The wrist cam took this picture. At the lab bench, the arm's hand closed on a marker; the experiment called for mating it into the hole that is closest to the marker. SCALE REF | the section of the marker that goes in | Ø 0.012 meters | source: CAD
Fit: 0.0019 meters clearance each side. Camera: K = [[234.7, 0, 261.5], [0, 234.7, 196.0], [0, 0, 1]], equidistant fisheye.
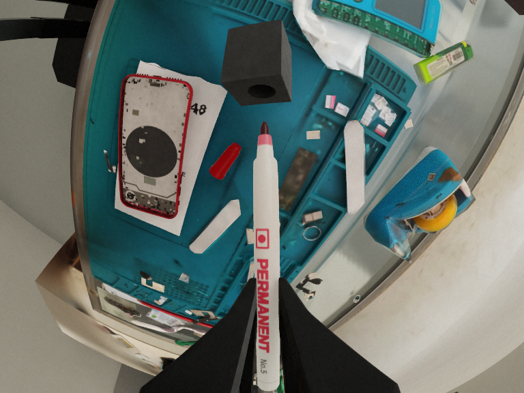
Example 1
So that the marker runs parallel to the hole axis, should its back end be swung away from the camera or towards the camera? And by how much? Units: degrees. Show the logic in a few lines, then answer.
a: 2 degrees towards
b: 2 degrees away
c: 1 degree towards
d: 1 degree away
If it were straight, the marker would be seen about 67° from end-on
It's seen about 65° from end-on
Its back end leans 67 - 65 = 2° towards the camera, so its leading end points away from the camera
So: b
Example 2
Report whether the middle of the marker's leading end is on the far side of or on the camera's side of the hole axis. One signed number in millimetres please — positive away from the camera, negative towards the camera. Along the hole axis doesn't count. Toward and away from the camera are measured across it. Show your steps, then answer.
Leading end at (264, 121), hole at (261, 91)
Gap along the axis ≈ 20.5 mm
Pushed straight in, it lands at (266, 87)
Its miss has a component of 4.0 px towards the camera
Scale that way ≈ 0.88 px/mm
Offset = 4.0 / 0.88 = 4.5 mm
So: -4.5
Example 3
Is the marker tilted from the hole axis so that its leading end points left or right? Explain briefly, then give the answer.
Leading end at (264, 121)
50 mm back along its center line: (266, 219)
If it were straight, that would be at (259, 219)
The difference has a component of 6.4 px right
At about 2.09 px/mm, that's 6.4 / 2.09 = 3.1 mm
Its back end leans asin(3.1 / 50) = 4° that way, so its leading end points left
So: Left
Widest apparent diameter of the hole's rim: 28 px
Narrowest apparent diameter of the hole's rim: 14 px
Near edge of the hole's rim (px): (262, 84)
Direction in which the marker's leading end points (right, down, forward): [-0.02, -0.99, 0.11]
